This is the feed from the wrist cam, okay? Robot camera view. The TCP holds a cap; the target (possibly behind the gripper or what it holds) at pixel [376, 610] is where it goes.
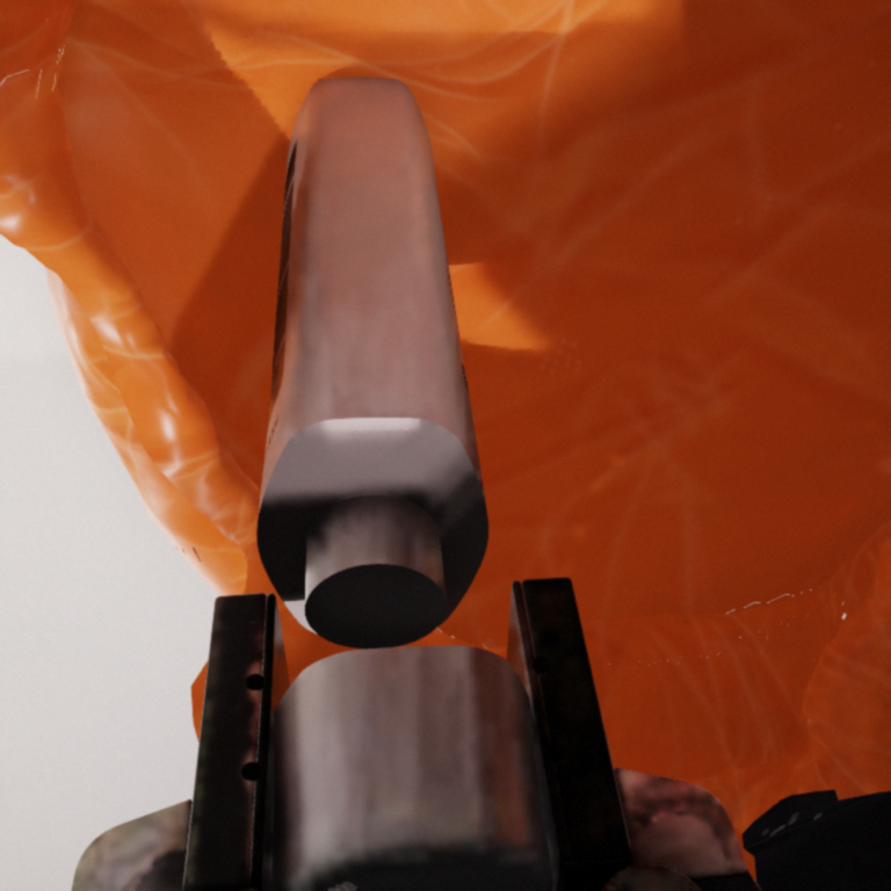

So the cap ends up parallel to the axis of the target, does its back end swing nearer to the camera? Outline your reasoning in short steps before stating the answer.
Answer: If it were straight, the cap would be seen about 59° from end-on
It's seen about 67° from end-on
Its back end leans 67 - 59 = 8° further from the camera, so its leading end points nearer to the camera
=> Yes
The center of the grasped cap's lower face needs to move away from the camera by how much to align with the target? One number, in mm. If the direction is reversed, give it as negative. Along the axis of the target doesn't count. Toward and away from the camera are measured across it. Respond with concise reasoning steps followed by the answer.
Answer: Leading end at [401, 735], target at [376, 610]
Gap along the axis ≈ 16.5 mm
Pushed straight on, it lands at [396, 622]
Its miss has a component of 12.7 px further from the camera
Scale that way ≈ 4.71 px/mm
Offset = 12.7 / 4.71 = 2.7 mm
=> -2.7
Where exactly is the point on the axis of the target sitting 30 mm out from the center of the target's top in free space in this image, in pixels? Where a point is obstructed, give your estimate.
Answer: [383, 836]
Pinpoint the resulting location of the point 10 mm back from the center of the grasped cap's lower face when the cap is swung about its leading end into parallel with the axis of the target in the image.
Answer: [405, 815]
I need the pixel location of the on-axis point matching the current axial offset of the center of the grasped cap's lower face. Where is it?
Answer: [379, 724]
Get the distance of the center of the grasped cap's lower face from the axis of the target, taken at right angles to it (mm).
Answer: 3.7
